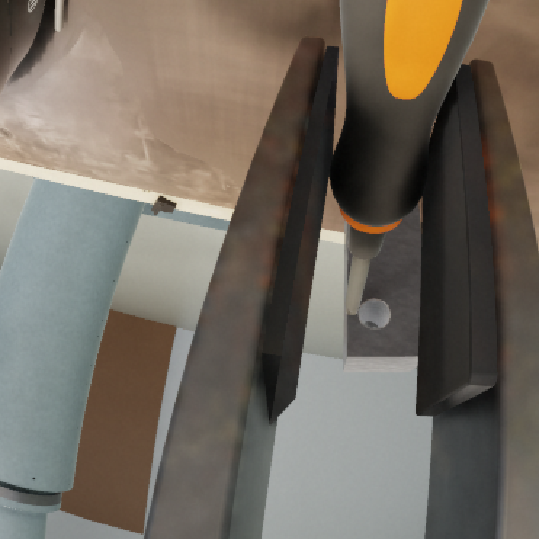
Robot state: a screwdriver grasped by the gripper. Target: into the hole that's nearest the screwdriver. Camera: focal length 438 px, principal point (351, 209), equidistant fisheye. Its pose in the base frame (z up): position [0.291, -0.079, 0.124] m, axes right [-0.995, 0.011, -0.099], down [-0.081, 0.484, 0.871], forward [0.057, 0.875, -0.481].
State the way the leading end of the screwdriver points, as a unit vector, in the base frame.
[0.08, 0.99, 0.11]
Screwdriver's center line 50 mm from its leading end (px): (365, 238)
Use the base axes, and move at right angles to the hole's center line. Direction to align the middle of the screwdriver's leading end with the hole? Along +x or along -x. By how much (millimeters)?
-x, 8 mm
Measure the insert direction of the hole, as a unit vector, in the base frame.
[0.06, 1.00, 0.00]
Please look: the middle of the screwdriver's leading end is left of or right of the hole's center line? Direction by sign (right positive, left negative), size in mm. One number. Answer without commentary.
-8
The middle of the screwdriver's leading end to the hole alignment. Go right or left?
Right
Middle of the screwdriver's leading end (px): (350, 313)
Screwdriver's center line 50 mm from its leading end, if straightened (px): (360, 258)
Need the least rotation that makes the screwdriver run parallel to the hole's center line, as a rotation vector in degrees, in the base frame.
[-7, 0, 1]
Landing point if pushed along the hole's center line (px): (350, 313)
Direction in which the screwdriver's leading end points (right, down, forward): [-0.08, 0.57, 0.82]
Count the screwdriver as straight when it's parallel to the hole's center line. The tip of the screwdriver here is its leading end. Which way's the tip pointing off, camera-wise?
Toward the camera.
